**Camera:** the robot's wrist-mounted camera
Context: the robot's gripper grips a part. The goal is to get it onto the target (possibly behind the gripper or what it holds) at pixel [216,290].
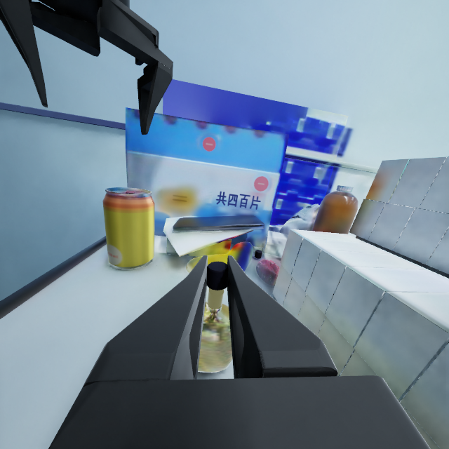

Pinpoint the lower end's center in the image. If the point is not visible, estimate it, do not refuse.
(217, 284)

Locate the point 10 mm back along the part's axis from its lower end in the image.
(217, 271)

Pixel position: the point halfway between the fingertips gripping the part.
(217, 261)

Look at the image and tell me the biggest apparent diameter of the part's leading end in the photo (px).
22

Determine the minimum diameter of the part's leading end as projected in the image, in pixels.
13

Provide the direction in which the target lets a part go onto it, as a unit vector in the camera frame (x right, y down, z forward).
[-0.14, 0.94, 0.30]

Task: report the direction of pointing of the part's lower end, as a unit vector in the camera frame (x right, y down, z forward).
[-0.03, 0.97, 0.23]

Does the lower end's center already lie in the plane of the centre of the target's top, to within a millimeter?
no

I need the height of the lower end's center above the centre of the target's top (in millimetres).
9.7

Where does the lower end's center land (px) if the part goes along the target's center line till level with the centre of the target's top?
(215, 295)

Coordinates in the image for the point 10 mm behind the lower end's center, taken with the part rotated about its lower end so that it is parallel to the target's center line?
(219, 271)

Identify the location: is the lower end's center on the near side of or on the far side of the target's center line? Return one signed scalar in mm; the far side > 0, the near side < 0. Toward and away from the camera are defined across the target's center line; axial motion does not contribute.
-5.0

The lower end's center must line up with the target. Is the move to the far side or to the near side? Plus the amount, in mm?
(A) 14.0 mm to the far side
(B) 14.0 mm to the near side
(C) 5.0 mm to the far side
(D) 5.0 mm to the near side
C
